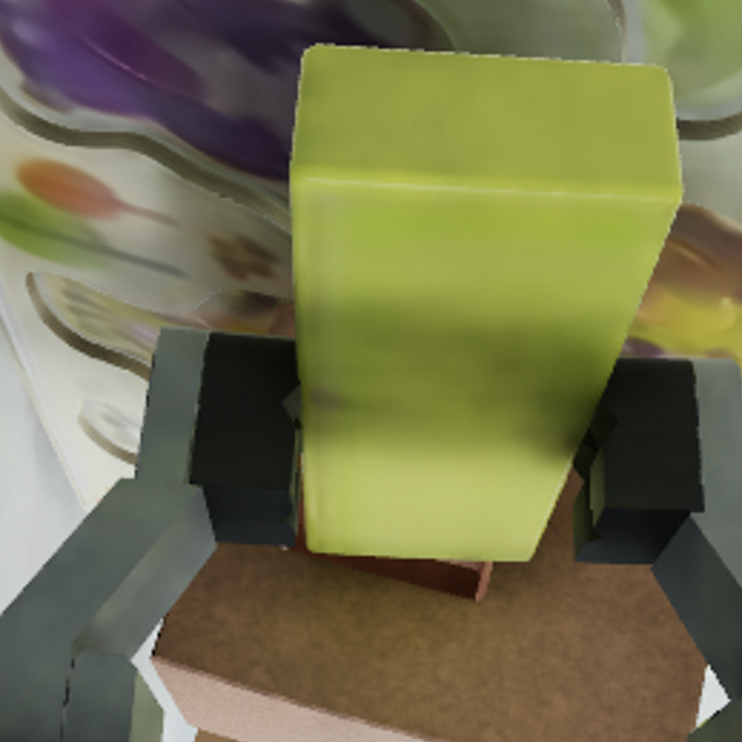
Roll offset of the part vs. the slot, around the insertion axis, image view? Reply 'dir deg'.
ccw 13
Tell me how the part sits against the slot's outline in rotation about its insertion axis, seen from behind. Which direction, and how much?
Counterclockwise, 13 degrees
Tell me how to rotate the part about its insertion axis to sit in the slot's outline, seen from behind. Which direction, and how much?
Clockwise, 13 degrees
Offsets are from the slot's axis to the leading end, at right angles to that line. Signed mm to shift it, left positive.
4 mm
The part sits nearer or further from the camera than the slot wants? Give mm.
Further, 2 mm.
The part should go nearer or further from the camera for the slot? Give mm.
Nearer, 2 mm.
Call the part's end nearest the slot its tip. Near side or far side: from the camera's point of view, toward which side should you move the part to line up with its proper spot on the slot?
Near side
